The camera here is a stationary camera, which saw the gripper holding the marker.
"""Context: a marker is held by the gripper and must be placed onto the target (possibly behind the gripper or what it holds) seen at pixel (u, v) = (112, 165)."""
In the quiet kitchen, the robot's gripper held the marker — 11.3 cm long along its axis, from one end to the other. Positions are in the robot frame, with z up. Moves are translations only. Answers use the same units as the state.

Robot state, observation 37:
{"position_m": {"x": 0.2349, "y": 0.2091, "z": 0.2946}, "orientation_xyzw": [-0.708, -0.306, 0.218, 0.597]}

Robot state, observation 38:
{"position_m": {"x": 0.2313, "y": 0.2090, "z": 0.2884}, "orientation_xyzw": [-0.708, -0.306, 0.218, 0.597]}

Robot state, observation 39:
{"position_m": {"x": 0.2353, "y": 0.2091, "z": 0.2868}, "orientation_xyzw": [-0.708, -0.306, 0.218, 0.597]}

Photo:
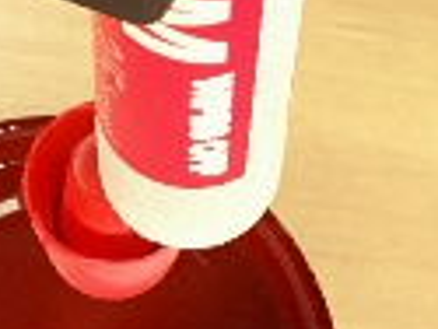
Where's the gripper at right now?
{"x": 0.2353, "y": 0.2091, "z": 0.2868}
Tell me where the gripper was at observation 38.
{"x": 0.2313, "y": 0.2090, "z": 0.2884}
